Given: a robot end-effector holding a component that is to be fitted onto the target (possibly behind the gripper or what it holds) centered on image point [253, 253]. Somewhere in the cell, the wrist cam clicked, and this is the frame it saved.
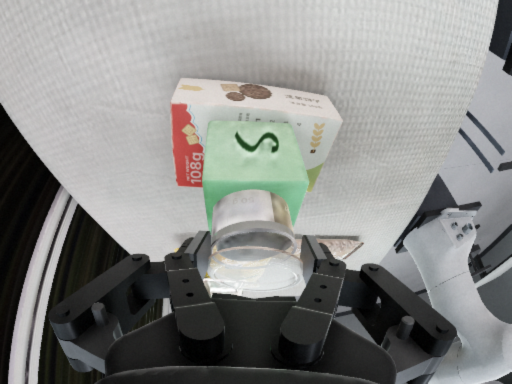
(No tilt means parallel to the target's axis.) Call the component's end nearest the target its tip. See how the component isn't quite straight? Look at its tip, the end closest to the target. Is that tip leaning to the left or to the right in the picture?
Right
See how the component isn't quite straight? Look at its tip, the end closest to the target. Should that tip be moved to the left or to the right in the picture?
Left
